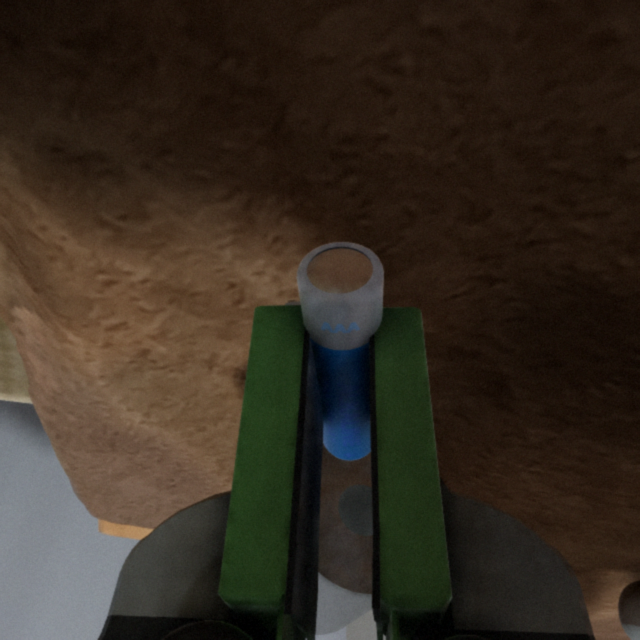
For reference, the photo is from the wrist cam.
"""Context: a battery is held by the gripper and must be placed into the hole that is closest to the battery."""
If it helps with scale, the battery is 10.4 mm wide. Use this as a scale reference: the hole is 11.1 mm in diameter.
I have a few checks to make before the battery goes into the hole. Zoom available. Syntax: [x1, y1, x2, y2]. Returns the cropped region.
[170, 260, 470, 560]
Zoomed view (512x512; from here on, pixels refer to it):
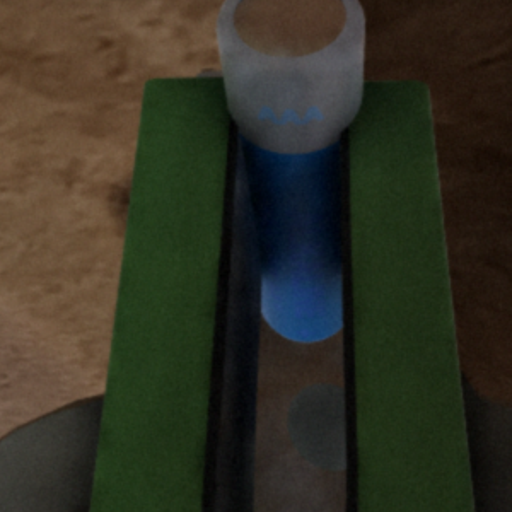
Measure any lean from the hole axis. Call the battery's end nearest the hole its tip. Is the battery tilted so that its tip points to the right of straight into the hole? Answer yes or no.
yes
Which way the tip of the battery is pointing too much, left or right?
It points too much to the right.
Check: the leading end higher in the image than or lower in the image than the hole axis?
higher
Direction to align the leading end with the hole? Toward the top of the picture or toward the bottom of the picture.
down
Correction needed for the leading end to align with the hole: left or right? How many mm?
right, 9.4 mm
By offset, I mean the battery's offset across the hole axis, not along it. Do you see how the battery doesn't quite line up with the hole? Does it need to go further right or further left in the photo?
It needs to go further right.
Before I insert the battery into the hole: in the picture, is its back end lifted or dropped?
Dropped
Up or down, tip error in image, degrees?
Up 2°
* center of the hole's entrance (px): (329, 425)
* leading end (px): (307, 303)
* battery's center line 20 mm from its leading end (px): (301, 205)
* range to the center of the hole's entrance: 11.5 cm
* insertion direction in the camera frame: [-0.24, 0.64, 0.73]
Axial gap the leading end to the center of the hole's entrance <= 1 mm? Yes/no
no
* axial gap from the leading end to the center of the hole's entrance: 22.7 mm
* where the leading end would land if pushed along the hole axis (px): (258, 384)
